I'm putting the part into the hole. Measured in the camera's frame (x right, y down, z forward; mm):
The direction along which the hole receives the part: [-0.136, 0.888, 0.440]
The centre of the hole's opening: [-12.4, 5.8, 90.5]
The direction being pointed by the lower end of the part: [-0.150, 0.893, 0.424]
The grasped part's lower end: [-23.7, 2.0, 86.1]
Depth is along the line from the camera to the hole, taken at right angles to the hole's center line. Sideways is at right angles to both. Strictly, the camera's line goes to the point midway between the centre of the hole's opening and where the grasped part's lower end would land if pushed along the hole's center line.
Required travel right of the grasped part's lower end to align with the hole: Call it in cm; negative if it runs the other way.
1.2
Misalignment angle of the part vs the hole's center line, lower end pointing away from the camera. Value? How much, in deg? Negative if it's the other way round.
-1
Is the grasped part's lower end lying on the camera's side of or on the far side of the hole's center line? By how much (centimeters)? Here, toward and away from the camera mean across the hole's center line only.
0.0 cm
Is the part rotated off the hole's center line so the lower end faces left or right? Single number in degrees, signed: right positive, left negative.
-1
